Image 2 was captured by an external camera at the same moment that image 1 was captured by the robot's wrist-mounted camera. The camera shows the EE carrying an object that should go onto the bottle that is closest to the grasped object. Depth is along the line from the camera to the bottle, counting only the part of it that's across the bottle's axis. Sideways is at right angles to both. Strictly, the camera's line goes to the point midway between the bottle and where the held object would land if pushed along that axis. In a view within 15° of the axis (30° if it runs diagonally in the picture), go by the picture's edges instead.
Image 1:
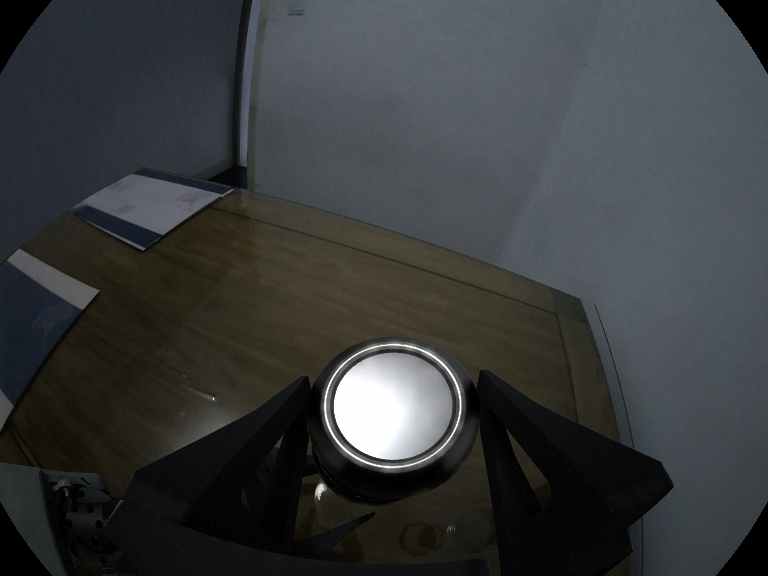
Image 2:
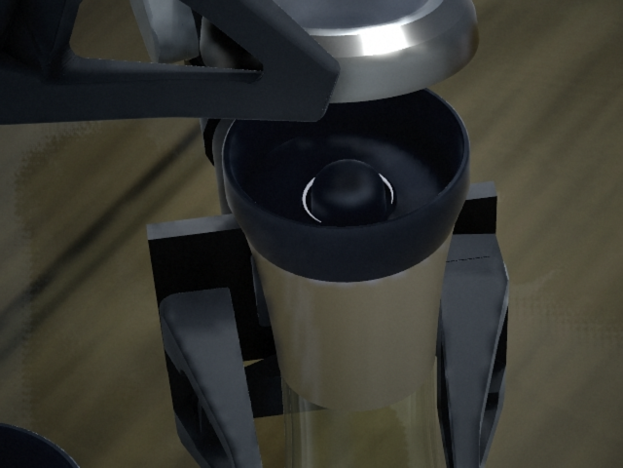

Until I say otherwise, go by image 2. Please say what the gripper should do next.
Swing the object's top 14° closer to the camera, pivoting on its lower end. Then guide it straight on.
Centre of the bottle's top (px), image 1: [376, 441]
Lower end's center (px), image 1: [393, 414]
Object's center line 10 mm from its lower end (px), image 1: [393, 404]
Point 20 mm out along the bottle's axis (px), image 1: [385, 425]
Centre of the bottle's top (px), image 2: [345, 146]
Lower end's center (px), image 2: [339, 44]
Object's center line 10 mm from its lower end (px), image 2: [338, 3]
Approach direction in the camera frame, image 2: [0.05, 0.74, 0.67]
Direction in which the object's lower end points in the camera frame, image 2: [0.04, 0.88, 0.48]
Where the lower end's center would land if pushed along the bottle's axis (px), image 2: [345, 148]
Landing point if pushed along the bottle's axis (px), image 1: [378, 441]
